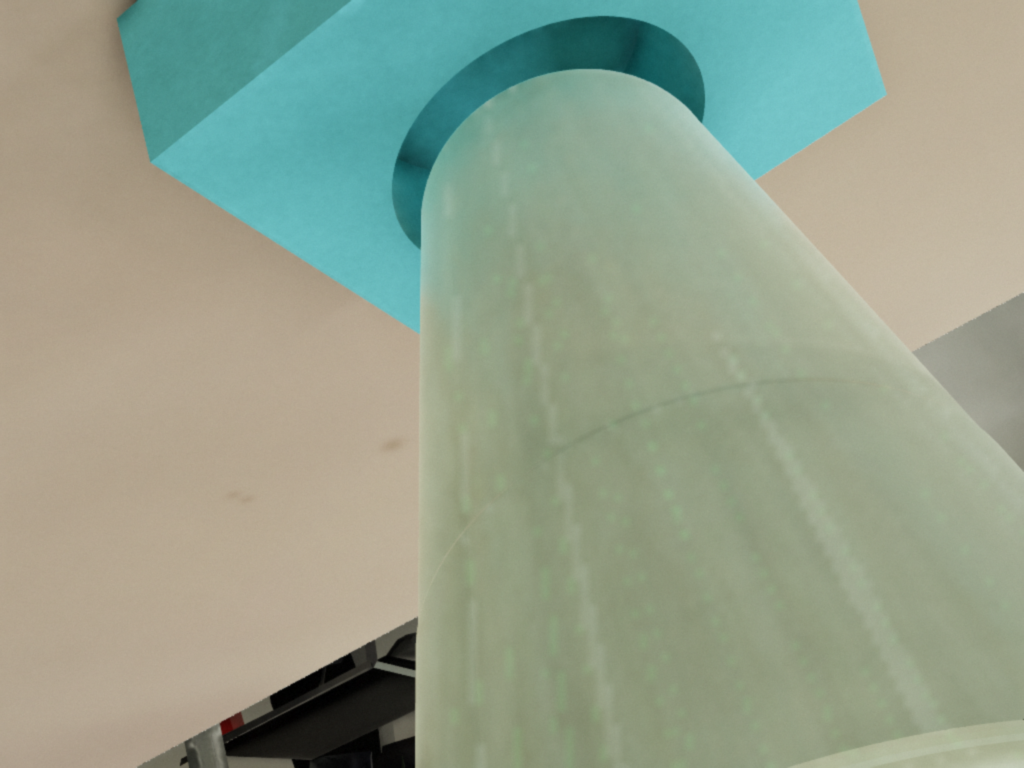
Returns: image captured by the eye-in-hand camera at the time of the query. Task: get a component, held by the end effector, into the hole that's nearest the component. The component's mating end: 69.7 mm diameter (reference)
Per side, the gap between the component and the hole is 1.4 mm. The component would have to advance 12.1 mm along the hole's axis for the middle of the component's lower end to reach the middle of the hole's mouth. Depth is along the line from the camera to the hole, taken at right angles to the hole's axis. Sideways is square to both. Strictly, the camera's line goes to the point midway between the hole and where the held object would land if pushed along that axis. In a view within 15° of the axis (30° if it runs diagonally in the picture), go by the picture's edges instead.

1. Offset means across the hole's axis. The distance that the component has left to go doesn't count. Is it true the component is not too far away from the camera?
No
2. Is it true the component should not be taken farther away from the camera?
Yes
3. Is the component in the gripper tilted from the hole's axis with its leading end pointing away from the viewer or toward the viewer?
away
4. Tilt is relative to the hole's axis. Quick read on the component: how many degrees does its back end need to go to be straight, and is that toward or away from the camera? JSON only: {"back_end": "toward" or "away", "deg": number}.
{"back_end": "away", "deg": 22}
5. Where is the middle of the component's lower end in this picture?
(570, 211)
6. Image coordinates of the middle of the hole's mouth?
(552, 159)
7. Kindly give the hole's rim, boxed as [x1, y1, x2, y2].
[393, 16, 703, 271]
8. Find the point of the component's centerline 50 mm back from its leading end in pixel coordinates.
(621, 348)
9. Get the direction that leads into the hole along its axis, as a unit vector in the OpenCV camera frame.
[-0.34, -0.80, 0.50]
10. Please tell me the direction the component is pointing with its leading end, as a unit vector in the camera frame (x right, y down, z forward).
[-0.14, -0.62, 0.77]
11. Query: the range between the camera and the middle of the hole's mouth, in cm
22.8 cm
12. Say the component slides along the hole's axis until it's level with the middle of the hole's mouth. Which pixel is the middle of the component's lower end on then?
(550, 172)
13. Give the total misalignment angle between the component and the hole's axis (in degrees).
22 degrees
